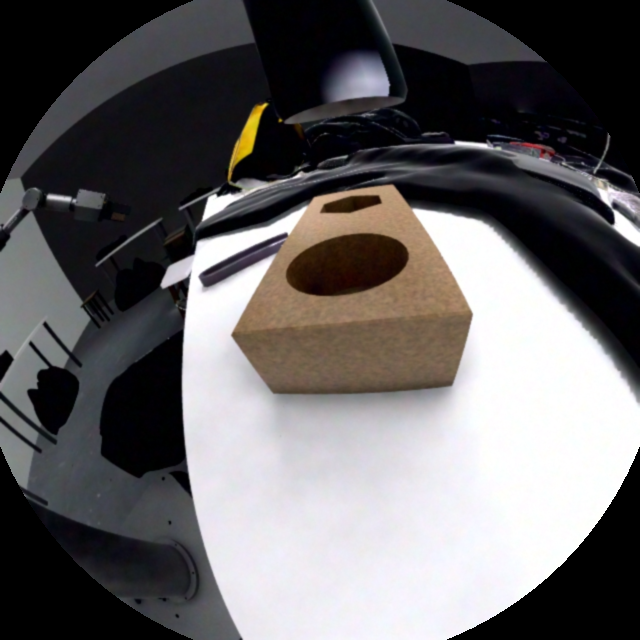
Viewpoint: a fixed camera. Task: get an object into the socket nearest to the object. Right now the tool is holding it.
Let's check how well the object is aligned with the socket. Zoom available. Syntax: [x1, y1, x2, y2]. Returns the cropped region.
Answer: [220, 50, 590, 420]
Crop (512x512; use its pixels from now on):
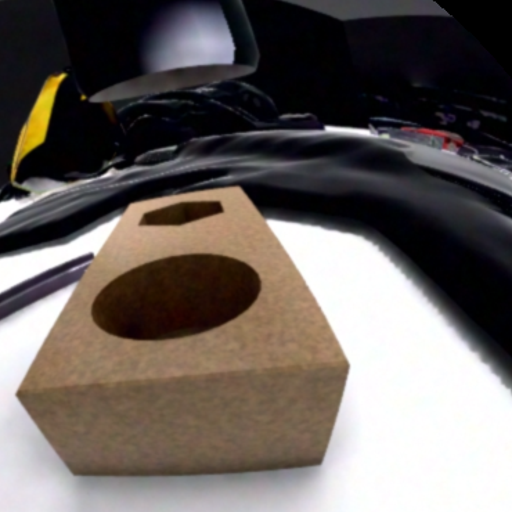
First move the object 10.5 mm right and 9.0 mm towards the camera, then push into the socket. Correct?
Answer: Not yet. That move goes the wrong way. Move the object 10.5 mm left and 9.0 mm towards the camera. Then slide it straight in.
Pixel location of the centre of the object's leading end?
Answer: (171, 81)
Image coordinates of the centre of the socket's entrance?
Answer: (173, 287)
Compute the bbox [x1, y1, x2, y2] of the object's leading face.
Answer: [85, 63, 259, 103]
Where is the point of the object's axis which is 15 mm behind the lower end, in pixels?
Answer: (154, 26)
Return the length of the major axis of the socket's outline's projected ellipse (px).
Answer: 173
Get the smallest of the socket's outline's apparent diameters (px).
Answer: 82
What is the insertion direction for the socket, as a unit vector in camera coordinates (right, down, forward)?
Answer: [0.25, 0.73, 0.64]
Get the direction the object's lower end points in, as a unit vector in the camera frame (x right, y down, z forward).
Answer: [0.25, 0.72, 0.65]
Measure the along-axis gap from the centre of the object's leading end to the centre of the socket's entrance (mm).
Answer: 49.0
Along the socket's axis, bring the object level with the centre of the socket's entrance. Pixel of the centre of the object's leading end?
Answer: (211, 266)
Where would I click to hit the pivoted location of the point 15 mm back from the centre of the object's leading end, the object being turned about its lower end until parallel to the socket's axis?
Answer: (155, 26)
